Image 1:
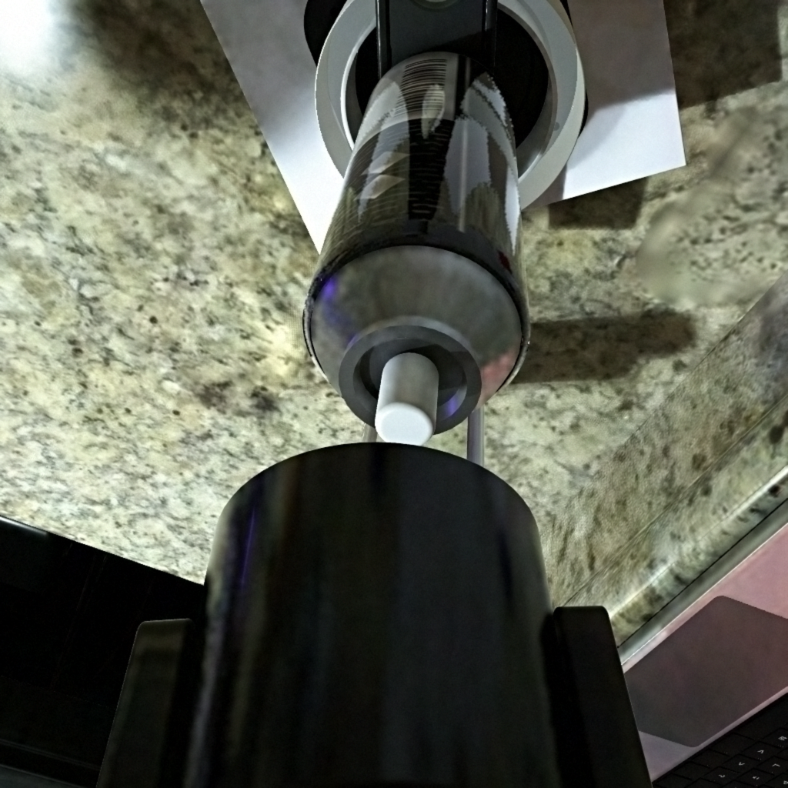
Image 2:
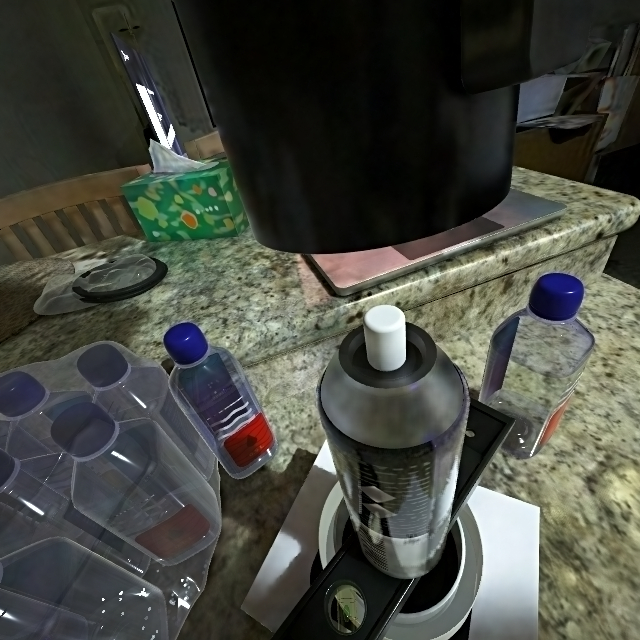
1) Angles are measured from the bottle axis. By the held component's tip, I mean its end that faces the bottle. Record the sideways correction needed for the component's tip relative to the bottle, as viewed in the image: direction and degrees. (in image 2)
Left, 3°

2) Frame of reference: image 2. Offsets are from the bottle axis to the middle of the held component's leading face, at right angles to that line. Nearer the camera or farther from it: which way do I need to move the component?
Farther from it.

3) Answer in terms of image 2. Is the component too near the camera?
Yes

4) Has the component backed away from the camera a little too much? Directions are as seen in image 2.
No

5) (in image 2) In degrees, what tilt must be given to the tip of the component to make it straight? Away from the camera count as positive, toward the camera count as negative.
+5°

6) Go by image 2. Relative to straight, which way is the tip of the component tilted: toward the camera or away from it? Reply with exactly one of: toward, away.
toward

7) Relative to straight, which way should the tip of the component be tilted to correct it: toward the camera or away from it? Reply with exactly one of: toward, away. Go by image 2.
away

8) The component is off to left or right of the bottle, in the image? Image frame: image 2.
Left

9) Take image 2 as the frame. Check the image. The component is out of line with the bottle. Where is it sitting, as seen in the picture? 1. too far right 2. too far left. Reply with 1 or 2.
2

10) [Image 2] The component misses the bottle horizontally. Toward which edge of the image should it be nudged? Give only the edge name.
right
